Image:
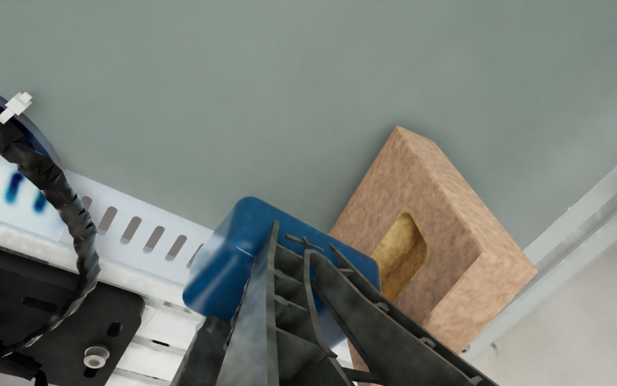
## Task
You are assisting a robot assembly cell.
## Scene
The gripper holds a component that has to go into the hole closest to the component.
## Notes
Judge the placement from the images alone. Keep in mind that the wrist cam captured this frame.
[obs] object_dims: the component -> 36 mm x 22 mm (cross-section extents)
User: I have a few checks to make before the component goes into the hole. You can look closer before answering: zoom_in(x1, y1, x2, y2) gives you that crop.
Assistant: zoom_in(170, 26, 530, 386)
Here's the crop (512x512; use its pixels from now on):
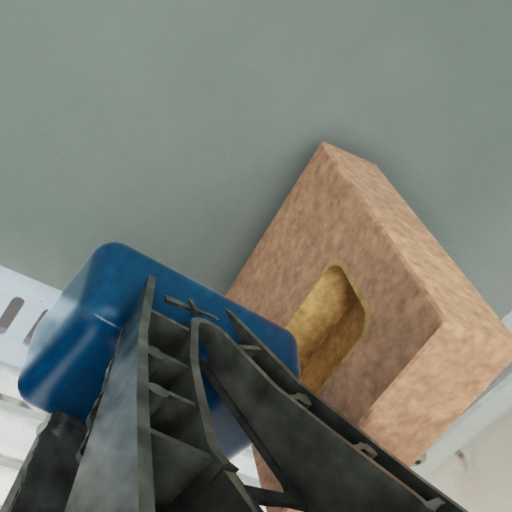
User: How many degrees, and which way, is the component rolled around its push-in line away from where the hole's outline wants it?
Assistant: 11° clockwise.
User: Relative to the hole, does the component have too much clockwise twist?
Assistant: Yes.
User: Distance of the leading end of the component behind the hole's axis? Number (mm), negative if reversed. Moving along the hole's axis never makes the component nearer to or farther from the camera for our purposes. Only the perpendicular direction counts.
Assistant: -6.6
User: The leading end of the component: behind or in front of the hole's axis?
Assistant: In front
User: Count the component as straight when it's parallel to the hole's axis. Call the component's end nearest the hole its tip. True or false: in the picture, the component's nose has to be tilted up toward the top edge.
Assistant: True
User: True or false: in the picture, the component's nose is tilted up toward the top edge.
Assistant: False
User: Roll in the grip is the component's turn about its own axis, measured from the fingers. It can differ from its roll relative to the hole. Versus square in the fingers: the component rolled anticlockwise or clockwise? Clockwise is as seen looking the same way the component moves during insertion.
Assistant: Clockwise
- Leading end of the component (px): (256, 408)
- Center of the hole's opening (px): (308, 346)
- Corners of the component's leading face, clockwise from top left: (215, 407), (302, 336), (309, 411), (212, 479)
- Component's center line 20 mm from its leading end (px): (181, 374)
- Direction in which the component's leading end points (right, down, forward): [0.83, 0.46, 0.32]
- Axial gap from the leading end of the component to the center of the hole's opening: 13.2 mm
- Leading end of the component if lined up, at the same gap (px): (262, 332)
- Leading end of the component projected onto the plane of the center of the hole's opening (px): (306, 421)
